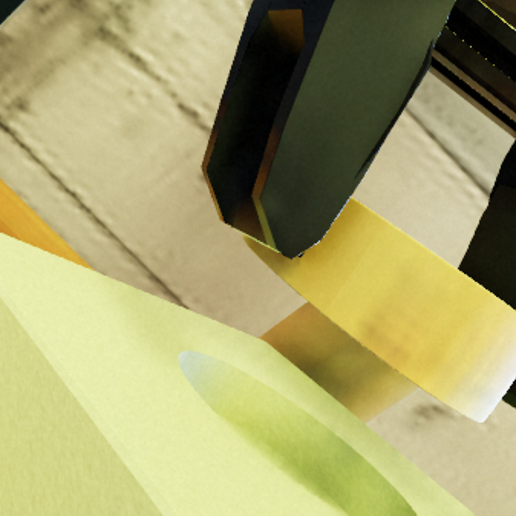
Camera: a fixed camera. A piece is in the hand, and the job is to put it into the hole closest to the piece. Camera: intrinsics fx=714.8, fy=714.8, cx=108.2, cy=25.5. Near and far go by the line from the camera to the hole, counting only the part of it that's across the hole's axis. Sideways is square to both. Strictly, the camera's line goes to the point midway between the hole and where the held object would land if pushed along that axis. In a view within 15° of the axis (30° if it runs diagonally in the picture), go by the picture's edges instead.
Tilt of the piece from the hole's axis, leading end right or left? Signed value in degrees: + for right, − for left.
-6
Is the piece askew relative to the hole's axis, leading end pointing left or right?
left
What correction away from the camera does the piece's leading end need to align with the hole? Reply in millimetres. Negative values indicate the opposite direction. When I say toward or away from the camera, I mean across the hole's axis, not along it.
5.2
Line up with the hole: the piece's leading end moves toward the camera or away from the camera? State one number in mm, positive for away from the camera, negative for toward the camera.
5.2
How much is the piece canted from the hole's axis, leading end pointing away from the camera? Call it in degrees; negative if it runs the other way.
2
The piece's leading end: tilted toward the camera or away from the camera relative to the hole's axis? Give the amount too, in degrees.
2 degrees away
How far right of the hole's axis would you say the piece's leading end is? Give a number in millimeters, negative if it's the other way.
-0.4
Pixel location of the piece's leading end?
(353, 319)
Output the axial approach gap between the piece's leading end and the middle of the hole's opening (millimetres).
20.4
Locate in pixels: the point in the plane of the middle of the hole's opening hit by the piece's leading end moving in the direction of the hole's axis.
(288, 440)
